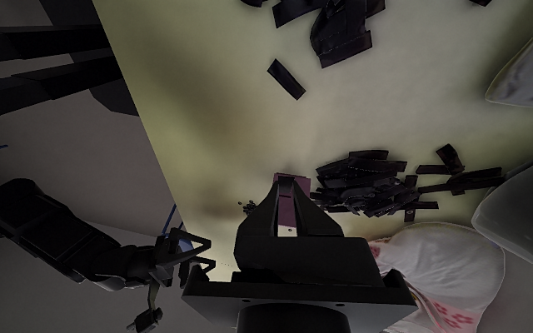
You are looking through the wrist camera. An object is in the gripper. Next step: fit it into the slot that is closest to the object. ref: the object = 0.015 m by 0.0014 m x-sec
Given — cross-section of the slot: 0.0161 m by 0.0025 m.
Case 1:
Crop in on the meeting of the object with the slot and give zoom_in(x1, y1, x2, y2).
zoom_in(240, 140, 340, 240)
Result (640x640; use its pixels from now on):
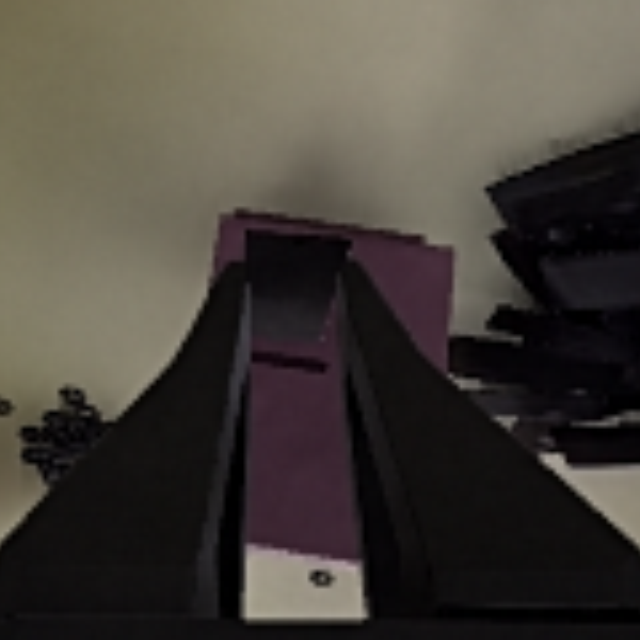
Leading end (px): (279, 336)
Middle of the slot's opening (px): (287, 361)
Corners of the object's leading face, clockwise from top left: (239, 329), (319, 336), (319, 343), (239, 337)
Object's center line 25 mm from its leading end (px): (286, 301)
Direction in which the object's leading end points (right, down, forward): [0.05, 0.38, 0.92]
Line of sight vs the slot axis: 12 degrees

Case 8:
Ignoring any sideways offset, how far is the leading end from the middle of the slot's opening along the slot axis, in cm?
Hard to tell from nearly end-on: about 0.00 to 1.80 cm. A look from the side would help.
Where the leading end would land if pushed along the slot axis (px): (276, 350)

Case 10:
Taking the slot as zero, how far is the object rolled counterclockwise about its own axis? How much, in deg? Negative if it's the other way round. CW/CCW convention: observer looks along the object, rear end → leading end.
4

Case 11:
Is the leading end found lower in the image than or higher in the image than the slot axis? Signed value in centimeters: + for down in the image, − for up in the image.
-0.22

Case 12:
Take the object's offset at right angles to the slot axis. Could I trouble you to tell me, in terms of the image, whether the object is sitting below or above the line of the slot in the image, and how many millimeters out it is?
Above, 2.2 mm

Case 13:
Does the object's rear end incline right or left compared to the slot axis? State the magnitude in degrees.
0 degrees

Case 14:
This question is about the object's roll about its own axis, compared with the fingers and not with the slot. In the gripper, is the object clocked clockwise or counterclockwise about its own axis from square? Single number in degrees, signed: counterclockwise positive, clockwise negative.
-5
